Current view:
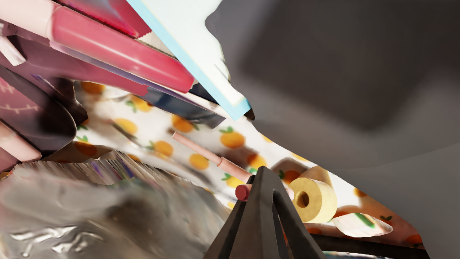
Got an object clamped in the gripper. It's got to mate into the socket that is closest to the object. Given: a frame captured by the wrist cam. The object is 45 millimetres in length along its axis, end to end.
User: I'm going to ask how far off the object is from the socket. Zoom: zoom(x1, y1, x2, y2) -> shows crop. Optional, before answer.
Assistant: zoom(260, 140, 360, 240)
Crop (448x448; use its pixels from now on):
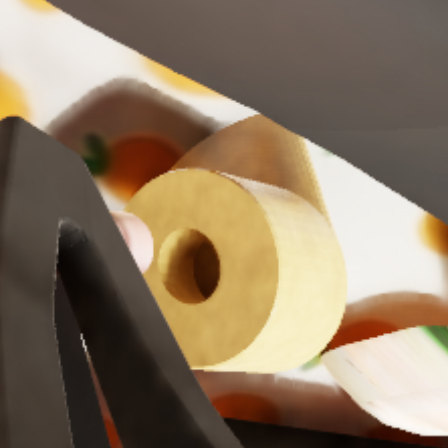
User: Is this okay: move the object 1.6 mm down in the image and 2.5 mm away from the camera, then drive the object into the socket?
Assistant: No. Tilt the object's tail end 4° up in the image and 3° away from the camera, pivoting on its leading end. Then make that move, and push it straight in.
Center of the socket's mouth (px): [188, 265]
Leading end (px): [127, 244]
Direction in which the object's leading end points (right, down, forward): [0.70, 0.20, 0.69]
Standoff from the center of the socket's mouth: 20.1 mm
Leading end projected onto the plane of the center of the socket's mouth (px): [203, 257]
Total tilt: 5°
